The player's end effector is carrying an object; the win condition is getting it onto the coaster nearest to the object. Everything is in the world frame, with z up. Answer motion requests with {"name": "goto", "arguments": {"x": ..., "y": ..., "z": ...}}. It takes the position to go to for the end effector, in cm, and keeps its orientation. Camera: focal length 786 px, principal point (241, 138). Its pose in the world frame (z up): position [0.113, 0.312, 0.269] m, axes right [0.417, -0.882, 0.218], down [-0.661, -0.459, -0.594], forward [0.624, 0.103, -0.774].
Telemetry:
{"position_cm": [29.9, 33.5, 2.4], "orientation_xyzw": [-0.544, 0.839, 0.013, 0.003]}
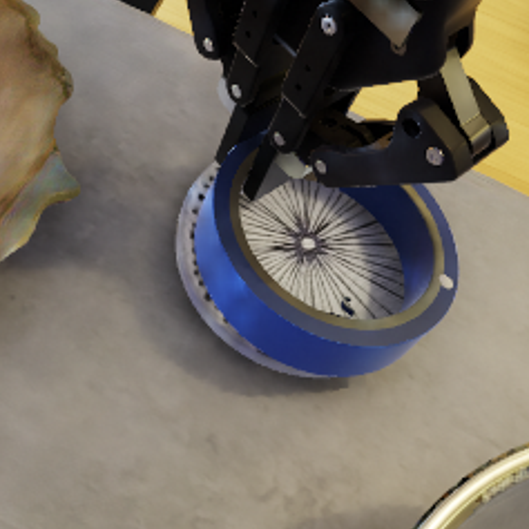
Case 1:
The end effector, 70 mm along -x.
{"name": "goto", "arguments": {"x": 22.9, "y": 33.5, "z": 2.4}}
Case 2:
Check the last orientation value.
[-0.544, 0.839, 0.013, 0.003]
